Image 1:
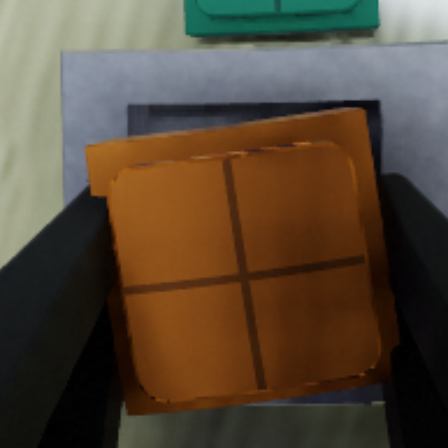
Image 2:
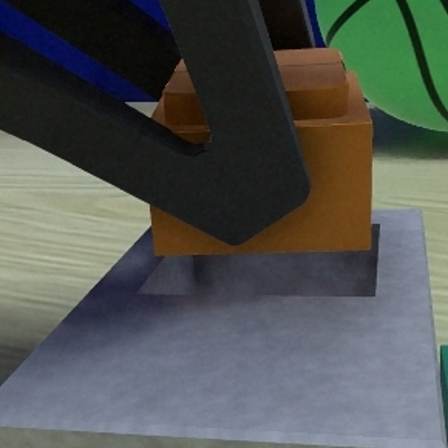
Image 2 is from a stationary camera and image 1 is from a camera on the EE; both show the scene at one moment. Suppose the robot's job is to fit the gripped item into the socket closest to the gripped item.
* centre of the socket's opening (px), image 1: (255, 230)
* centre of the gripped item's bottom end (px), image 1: (246, 243)
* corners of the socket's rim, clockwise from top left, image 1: (126, 104), (381, 99), (388, 350), (135, 349)
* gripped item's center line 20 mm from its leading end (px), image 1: (244, 270)
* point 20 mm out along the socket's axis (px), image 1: (237, 258)
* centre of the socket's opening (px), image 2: (268, 255)
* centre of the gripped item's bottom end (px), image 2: (263, 212)
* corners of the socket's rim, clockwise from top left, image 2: (189, 225), (380, 223), (375, 297), (135, 293)
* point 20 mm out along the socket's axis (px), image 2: (262, 137)
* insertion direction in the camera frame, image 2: [0.08, 0.95, 0.31]
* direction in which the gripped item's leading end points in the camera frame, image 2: [0.08, 0.91, 0.41]
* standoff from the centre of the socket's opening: 7.4 mm
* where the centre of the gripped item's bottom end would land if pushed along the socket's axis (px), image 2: (266, 254)
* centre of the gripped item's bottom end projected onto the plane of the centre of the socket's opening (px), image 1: (252, 234)

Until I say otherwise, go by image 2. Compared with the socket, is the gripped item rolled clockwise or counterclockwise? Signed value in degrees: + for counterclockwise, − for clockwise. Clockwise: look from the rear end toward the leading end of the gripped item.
7

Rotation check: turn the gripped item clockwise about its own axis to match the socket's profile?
yes

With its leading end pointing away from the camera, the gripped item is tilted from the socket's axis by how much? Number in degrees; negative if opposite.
6

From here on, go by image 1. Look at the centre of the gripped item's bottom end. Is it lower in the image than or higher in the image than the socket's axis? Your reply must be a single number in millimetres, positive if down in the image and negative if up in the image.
0.5

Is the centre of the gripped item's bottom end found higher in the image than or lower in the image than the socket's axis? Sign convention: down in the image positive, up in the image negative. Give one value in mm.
0.5
